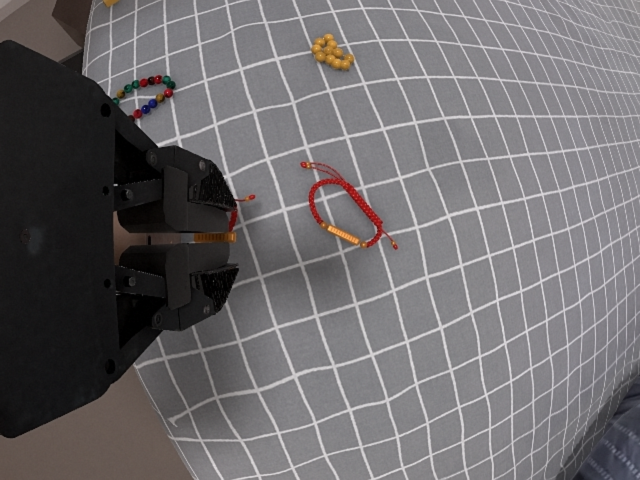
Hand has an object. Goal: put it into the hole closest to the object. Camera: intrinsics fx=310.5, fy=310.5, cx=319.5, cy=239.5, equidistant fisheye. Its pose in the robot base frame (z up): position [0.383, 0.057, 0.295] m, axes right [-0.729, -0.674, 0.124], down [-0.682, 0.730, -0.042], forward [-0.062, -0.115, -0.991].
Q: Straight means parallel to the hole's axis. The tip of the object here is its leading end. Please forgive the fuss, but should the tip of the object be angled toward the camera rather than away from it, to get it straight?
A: Yes

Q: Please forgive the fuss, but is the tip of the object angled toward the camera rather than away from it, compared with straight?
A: No

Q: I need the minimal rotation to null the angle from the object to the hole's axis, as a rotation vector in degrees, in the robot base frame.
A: [8, -8, 0]

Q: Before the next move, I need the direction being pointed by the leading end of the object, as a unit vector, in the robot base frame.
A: [0.72, 0.67, -0.20]
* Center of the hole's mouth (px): [149, 241]
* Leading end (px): [194, 237]
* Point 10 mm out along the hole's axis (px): [162, 241]
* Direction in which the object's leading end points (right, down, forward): [-1.00, 0.00, 0.07]
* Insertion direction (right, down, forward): [-0.99, 0.00, -0.12]
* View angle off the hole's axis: 66°

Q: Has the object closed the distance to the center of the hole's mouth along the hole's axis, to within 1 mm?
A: No
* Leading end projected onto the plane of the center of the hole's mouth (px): [149, 237]
